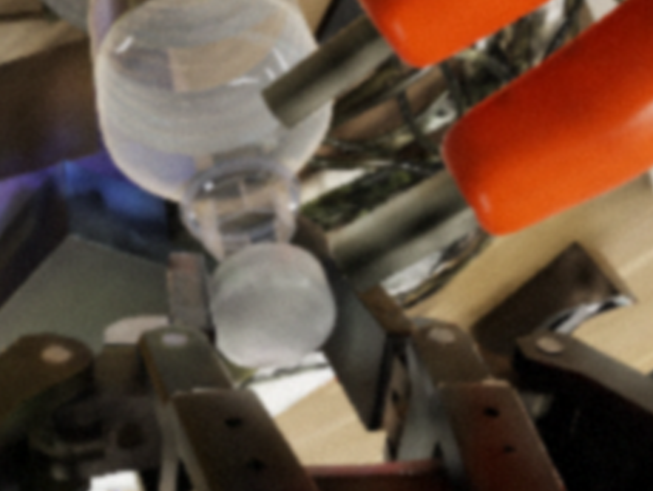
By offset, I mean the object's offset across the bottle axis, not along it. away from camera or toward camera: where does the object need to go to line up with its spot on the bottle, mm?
away from camera, 3 mm
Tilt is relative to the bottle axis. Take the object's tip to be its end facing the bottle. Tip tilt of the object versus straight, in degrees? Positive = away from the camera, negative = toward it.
+15.9°
